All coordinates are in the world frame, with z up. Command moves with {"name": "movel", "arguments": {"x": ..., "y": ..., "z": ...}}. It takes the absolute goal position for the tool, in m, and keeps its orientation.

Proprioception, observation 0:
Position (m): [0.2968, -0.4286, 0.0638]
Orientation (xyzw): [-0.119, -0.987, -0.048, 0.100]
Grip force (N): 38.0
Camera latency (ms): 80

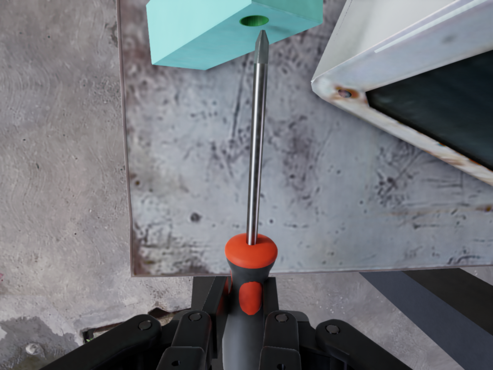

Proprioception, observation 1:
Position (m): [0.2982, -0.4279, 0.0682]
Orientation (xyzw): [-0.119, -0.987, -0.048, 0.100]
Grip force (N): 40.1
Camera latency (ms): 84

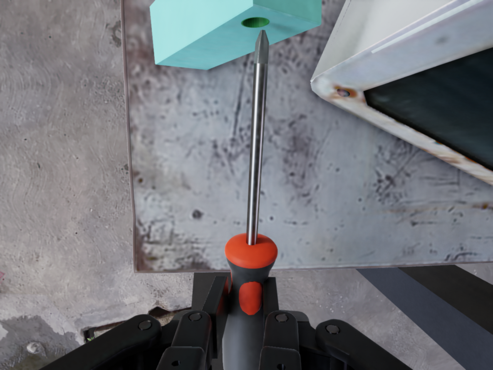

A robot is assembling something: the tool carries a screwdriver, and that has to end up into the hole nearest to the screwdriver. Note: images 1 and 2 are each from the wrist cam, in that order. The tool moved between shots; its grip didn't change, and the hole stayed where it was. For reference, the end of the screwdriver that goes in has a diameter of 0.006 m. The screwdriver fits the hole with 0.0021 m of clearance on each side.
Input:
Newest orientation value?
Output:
[-0.119, -0.987, -0.048, 0.100]
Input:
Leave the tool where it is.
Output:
{"name": "movel", "arguments": {"x": 0.2982, "y": -0.4279, "z": 0.0682}}
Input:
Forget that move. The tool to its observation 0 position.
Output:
{"name": "movel", "arguments": {"x": 0.2968, "y": -0.4286, "z": 0.0638}}
